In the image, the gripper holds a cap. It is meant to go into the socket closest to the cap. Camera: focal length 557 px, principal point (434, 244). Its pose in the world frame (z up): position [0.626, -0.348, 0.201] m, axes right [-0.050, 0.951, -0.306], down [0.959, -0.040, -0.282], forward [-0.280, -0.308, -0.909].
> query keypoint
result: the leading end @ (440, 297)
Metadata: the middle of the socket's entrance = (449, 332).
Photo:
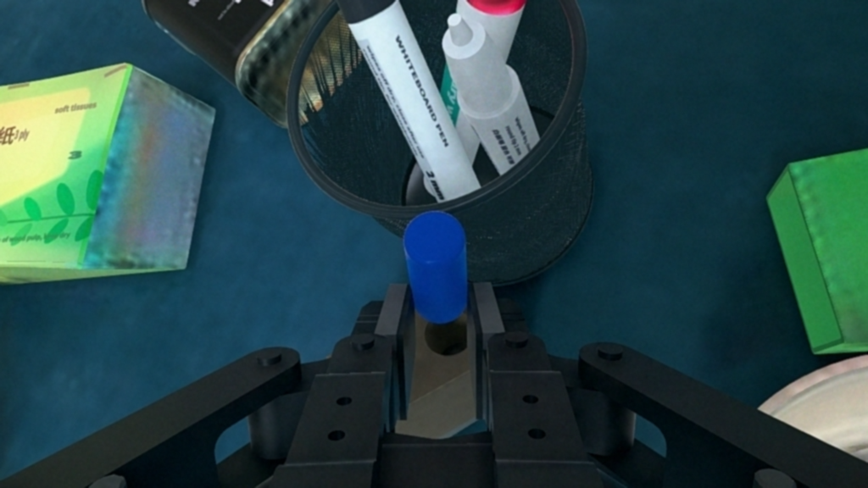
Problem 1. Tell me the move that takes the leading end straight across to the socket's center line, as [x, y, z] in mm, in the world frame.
[-1.9, -2.3, -0.5]
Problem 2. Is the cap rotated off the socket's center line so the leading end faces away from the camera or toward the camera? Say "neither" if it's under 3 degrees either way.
away
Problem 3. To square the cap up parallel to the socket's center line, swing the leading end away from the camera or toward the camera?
toward
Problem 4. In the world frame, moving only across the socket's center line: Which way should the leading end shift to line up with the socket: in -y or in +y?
-y
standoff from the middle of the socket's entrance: 26.5 mm
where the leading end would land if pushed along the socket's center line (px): (455, 337)
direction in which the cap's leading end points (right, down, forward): [0.04, 0.42, 0.91]
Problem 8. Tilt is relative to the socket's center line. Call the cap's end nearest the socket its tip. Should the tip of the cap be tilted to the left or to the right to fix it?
The tip should be tilted to the right.
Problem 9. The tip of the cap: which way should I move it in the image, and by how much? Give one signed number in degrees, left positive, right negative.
-5°
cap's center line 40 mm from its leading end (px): (434, 240)
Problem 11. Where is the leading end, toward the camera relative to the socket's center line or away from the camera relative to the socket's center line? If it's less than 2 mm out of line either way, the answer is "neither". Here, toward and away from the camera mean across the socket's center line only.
toward
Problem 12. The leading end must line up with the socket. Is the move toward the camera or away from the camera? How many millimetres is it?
away, 2.7 mm
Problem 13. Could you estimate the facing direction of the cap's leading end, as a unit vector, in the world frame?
[0.15, -0.25, -0.96]
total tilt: 15 degrees
